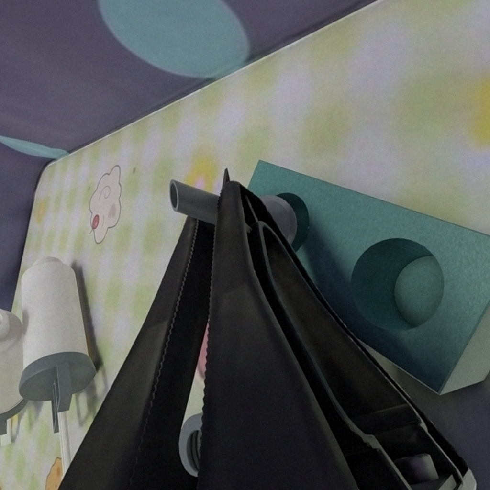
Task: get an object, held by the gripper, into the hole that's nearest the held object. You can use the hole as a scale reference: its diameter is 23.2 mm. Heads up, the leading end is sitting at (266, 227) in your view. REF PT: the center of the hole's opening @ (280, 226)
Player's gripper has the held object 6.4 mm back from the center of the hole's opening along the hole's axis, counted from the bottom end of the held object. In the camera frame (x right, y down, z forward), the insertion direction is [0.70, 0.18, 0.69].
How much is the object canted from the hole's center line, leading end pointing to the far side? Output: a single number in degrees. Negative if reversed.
17
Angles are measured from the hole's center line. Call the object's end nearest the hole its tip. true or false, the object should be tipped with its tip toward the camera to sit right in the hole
true
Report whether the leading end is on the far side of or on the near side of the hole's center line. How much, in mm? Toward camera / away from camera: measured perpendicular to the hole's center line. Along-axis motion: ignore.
0 mm
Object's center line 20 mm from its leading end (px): (235, 216)
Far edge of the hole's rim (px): (256, 218)
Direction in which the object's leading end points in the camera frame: [0.49, 0.10, 0.87]
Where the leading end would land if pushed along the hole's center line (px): (279, 231)
